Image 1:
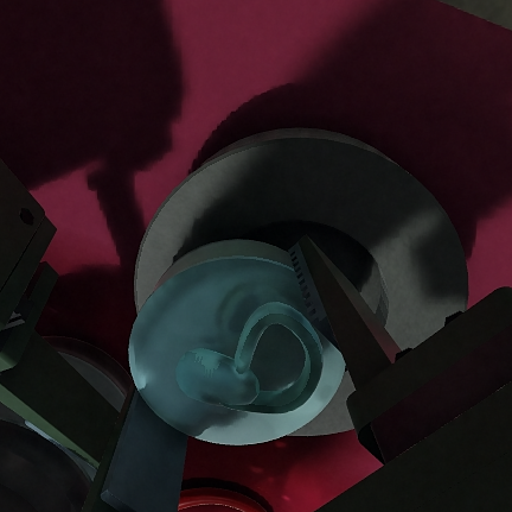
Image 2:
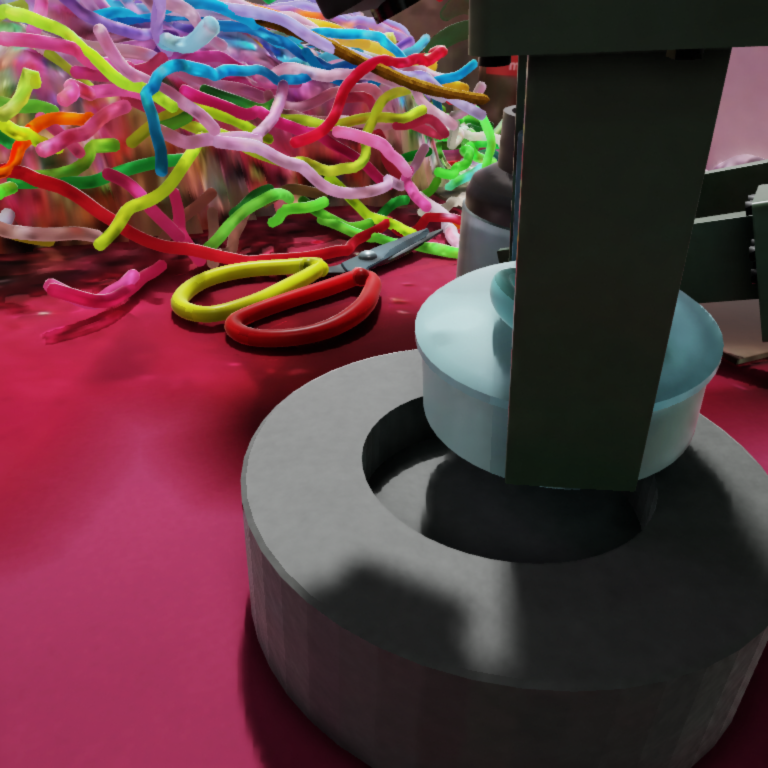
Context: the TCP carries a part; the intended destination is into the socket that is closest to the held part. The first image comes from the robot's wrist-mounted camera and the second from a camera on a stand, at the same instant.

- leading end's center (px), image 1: (238, 323)
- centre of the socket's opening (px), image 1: (294, 307)
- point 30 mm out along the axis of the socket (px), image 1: (294, 356)
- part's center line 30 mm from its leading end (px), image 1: (238, 375)
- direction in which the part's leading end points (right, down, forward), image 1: [-0.02, -0.35, 0.94]
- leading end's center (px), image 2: (554, 402)
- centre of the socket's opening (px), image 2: (506, 459)
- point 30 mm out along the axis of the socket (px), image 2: (523, 342)
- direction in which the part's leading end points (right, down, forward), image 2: [0.05, 0.83, 0.56]
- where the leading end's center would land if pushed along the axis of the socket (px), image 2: (549, 425)
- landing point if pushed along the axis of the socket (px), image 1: (240, 314)
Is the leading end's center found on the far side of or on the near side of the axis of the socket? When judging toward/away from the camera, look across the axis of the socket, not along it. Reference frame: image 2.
far side
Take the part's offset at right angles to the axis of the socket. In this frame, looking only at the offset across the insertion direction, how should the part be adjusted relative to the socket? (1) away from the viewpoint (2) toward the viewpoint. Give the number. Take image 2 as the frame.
2
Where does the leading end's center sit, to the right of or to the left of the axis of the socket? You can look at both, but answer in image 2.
right
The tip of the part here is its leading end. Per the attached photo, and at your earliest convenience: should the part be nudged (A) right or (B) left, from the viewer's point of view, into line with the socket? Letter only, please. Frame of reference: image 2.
B
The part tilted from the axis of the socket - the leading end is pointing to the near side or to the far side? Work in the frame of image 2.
far side
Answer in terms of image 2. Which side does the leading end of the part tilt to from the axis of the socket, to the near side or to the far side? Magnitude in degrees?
far side, 6°
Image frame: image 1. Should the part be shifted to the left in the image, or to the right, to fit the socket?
It should be shifted to the right.
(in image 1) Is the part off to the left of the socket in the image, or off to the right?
It's off to the left.
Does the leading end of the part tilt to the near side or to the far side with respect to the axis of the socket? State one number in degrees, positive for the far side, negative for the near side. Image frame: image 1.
1
